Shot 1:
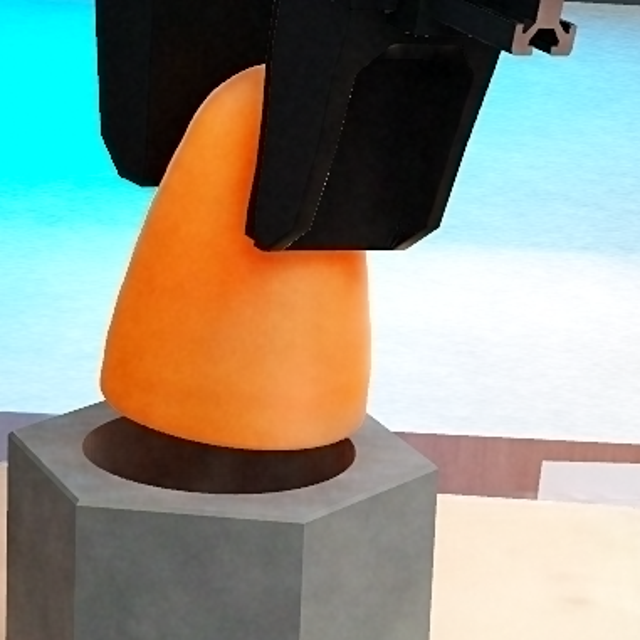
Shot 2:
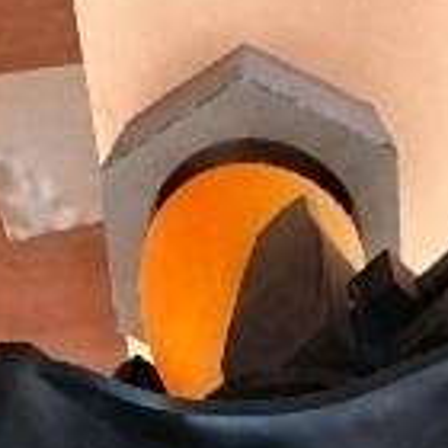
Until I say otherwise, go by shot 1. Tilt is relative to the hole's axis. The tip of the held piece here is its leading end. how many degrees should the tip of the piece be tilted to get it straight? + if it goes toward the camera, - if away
+2°
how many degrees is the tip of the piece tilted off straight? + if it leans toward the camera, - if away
-2°
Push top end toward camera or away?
away
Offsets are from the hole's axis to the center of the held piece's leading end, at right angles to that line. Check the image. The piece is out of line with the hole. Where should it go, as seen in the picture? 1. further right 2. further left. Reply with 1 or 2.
2
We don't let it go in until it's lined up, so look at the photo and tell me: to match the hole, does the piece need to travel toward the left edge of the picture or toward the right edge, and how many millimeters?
Toward the left edge, 1 mm
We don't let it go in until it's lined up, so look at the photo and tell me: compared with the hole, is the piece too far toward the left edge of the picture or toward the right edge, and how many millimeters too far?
Toward the right edge, 1 mm
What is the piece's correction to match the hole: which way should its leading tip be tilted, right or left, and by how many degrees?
Right, 5 degrees
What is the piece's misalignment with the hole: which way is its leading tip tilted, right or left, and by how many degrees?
Left, 5 degrees
